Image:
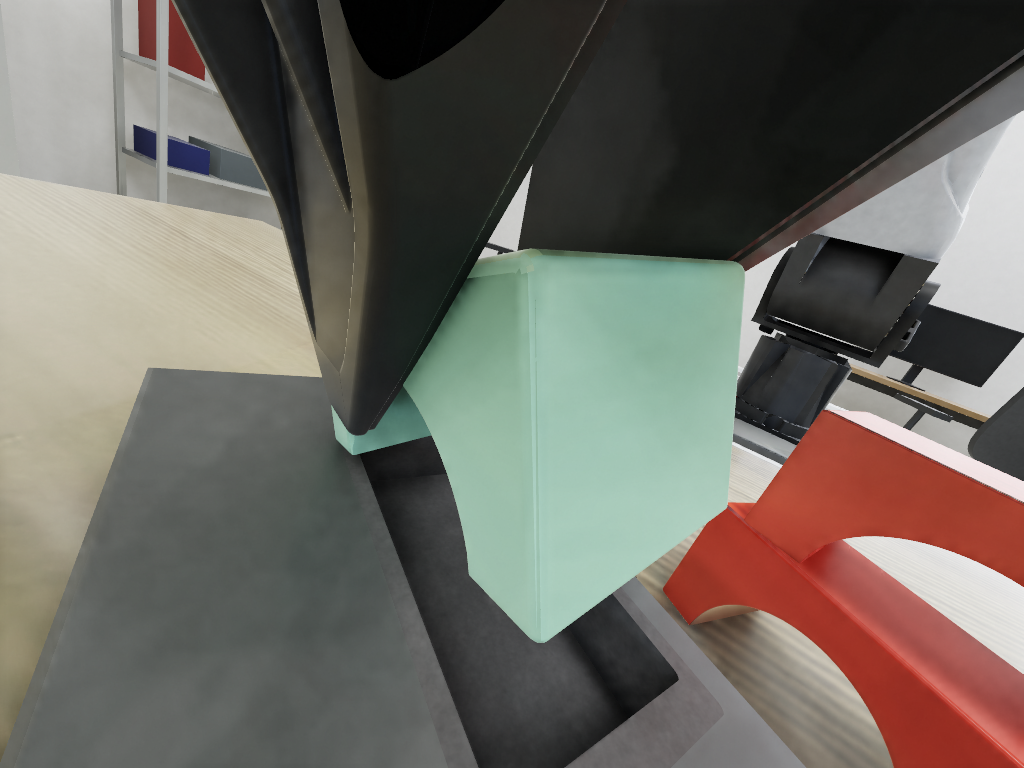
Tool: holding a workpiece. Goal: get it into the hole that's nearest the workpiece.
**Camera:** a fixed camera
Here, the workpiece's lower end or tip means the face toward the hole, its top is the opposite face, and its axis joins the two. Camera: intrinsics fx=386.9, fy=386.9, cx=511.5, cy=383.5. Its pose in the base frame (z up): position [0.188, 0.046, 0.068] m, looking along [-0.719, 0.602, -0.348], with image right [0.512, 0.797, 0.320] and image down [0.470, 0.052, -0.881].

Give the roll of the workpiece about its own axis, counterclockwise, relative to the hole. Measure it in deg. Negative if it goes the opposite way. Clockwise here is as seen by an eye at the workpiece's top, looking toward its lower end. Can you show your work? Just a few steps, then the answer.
Across its lower end, its midline runs from x=390, y=498 to x=552, y=443
Matched to the hole, that would run from x=388, y=496 to x=556, y=444
So it's rolled about 3° counterclockwise
Answer: 3
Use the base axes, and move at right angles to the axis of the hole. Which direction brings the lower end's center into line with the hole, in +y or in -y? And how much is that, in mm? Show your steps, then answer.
Move right ≈ 3.8 mm, along [0.67, 0.74, 0.00]
Move away from the camera ≈ 1.3 mm, along [-0.74, 0.67, 0.00]
y: 3.8 × 0.74 + 1.3 × 0.67 = 3.7 mm
Answer: +y, 3.7 mm
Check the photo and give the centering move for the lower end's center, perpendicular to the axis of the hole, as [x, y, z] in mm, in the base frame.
[1.7, 3.7, 0.0]
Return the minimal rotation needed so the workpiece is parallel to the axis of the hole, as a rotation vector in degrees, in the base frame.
[-12, 19, 0]
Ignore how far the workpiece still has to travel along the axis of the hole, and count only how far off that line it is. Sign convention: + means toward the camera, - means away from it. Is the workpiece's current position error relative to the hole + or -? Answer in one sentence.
The error is +.
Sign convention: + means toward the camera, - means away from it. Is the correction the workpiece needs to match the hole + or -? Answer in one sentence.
The correction is -.
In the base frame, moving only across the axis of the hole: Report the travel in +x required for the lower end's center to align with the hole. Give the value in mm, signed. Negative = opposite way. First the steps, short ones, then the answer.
Move right ≈ 3.8 mm, along [0.67, 0.74, 0.00]
Move away from the camera ≈ 1.3 mm, along [-0.74, 0.67, 0.00]
x: 3.8 × 0.67 + 1.3 × -0.74 = 1.6 mm
Answer: 1.6
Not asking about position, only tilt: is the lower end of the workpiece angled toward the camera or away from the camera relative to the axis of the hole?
toward
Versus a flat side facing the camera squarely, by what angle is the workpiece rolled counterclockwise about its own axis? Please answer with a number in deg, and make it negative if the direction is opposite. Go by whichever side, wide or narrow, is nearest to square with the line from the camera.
32
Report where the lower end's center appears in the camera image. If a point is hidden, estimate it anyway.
x=483, y=467
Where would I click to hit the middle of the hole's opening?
x=484, y=531
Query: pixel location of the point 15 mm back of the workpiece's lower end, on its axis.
x=478, y=373
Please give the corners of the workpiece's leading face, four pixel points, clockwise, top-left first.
x=334, y=440, x=466, y=410, x=729, y=511, x=540, y=655
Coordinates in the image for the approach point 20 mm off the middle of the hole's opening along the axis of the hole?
x=522, y=433
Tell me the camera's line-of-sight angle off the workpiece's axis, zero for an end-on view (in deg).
66°
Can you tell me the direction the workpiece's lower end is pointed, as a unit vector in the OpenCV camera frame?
[0.04, 0.98, 0.21]
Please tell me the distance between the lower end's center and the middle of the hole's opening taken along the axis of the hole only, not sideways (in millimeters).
12.8 mm
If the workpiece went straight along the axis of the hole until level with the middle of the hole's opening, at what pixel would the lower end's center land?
x=461, y=528
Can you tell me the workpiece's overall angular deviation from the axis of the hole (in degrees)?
23°
